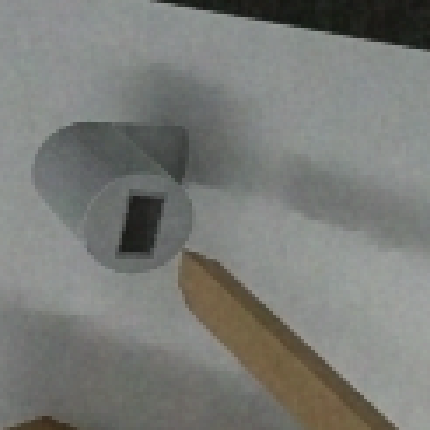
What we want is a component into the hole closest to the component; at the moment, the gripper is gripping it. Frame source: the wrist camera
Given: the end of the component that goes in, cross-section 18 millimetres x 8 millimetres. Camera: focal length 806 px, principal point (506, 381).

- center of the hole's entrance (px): (141, 225)
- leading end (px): (182, 265)
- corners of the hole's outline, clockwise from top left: (131, 195), (163, 198), (151, 253), (119, 252)
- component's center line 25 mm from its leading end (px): (219, 302)
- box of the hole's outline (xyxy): [119, 195, 163, 253]
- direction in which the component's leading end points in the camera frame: [-0.68, -0.54, 0.49]
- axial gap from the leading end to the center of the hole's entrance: 21.3 mm
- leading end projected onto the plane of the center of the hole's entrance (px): (154, 237)
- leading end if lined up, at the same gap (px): (170, 254)

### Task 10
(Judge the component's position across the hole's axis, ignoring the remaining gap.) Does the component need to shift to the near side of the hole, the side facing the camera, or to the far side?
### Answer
near
